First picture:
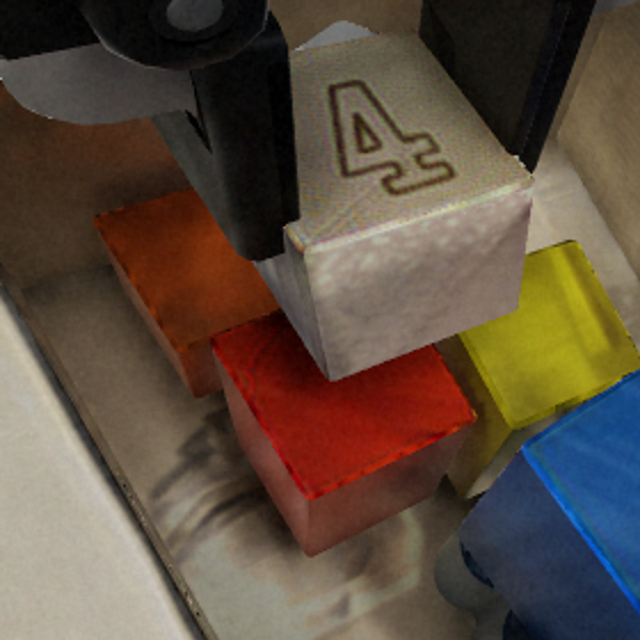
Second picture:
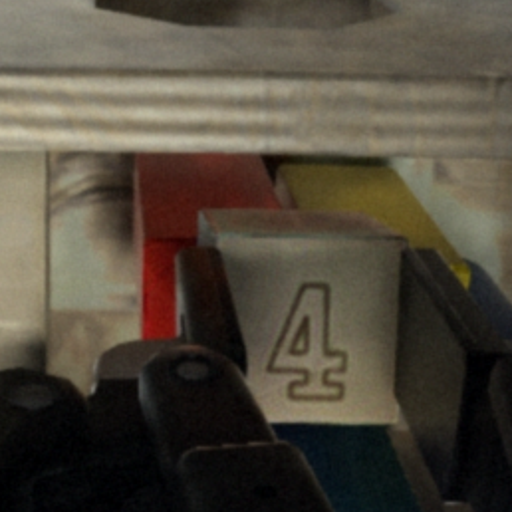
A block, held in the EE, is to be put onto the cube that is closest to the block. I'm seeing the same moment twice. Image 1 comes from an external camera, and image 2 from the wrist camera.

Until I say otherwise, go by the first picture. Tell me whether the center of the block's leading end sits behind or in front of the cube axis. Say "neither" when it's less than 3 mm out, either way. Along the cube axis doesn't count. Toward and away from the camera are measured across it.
behind

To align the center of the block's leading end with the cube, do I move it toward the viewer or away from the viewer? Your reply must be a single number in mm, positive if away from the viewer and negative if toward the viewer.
-12.8

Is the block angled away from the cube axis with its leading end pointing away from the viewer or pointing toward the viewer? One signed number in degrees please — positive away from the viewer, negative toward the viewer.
-11

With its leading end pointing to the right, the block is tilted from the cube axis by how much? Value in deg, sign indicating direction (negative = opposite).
8

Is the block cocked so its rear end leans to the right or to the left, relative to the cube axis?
left
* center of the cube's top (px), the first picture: x=350, y=378
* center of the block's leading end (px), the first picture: x=380, y=272
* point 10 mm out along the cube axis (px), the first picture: x=353, y=355
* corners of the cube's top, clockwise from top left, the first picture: x=204, y=334, x=390, y=267, x=482, y=418, x=306, y=503
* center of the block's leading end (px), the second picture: x=278, y=291
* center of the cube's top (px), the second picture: x=218, y=308
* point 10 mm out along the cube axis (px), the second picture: x=224, y=333
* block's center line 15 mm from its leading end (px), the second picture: x=293, y=310
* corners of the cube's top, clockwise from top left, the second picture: x=142, y=238, x=299, y=237, x=290, y=374, x=141, y=374
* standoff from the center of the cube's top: 12.2 mm
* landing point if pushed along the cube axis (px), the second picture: x=268, y=262
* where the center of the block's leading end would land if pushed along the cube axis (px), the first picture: x=375, y=305

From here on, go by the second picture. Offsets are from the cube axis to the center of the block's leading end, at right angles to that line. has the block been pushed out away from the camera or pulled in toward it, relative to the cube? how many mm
pulled in toward the camera, 6.4 mm
